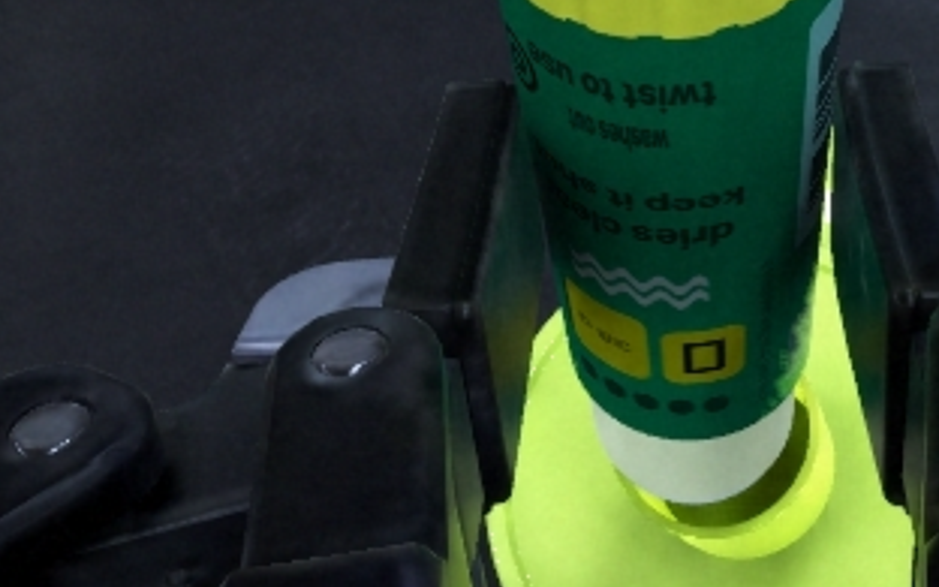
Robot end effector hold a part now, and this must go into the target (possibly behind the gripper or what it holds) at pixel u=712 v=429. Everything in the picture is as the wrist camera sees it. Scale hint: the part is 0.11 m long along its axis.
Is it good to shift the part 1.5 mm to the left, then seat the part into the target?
No. That move goes the wrong way. Swing the part's rear end 8.8° to the left and 14.9° toward the bottom of the picture, pivoting on its lower end. Move the part 1.5 mm to the right. Then push it straight in.
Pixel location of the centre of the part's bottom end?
(694, 421)
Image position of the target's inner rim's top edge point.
(711, 334)
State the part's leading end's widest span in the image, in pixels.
179 px
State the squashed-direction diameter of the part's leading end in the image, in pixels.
162 px
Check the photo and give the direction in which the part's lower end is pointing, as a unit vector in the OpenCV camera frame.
[0.05, 0.58, 0.81]
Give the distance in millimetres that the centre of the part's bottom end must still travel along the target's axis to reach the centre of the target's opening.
Unclear from nearly end-on: probably 0 to 9 mm. A side view would help.
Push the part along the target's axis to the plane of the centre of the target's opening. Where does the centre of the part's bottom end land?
(701, 430)
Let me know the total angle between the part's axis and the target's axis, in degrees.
17.4°
